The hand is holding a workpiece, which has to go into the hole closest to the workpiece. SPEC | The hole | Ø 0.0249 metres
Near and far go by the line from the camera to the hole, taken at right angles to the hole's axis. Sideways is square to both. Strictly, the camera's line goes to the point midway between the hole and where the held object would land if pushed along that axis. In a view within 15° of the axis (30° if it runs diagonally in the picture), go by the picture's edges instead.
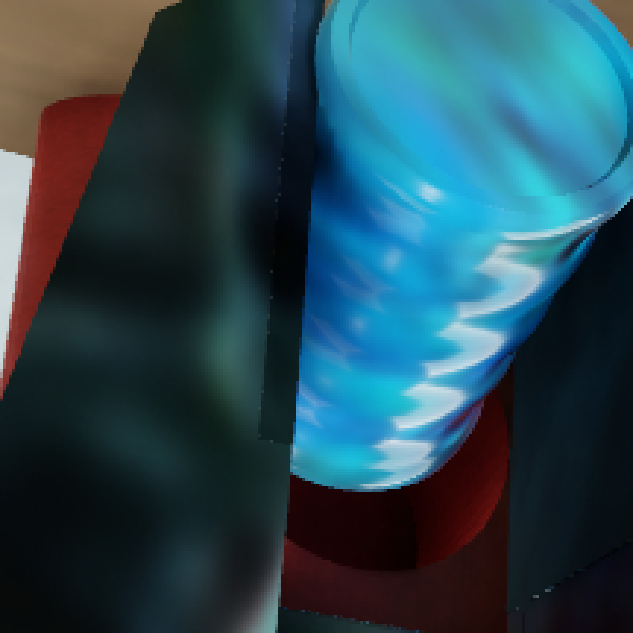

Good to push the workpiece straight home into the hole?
Not yet. Tilt the workpiece's rear end 2° right, pivoting on its leading end. Shift the workpiece 3.5 mm right. Then guide it straight in.
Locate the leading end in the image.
[339, 356]
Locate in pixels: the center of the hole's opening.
[359, 411]
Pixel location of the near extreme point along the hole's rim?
[280, 533]
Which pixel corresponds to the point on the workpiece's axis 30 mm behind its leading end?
[467, 119]
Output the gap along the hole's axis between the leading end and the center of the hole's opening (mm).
4.4 mm
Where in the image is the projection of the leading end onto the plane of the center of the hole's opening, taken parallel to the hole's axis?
[322, 383]
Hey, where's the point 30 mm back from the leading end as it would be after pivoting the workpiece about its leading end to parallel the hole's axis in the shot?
[483, 131]
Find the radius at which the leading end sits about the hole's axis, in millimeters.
3.5 mm
